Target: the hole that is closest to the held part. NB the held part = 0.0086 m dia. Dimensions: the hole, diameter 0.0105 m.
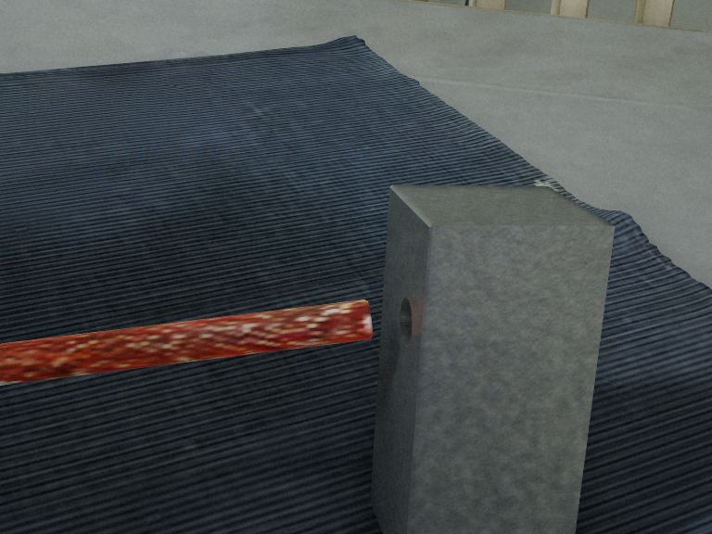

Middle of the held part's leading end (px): (369, 319)
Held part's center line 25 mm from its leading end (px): (252, 333)
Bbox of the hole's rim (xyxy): [400, 297, 412, 346]
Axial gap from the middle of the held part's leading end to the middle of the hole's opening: 7 mm
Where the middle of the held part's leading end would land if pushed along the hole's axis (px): (401, 318)
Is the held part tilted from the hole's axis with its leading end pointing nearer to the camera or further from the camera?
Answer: Nearer
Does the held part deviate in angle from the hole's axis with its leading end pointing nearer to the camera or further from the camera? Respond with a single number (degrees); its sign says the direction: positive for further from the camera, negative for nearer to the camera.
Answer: -5
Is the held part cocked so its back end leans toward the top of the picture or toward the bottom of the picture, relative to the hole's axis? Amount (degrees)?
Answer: 6° down
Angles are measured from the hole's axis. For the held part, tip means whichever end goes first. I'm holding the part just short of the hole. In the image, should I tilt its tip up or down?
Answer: Down
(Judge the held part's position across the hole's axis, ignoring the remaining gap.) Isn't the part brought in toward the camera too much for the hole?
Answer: No
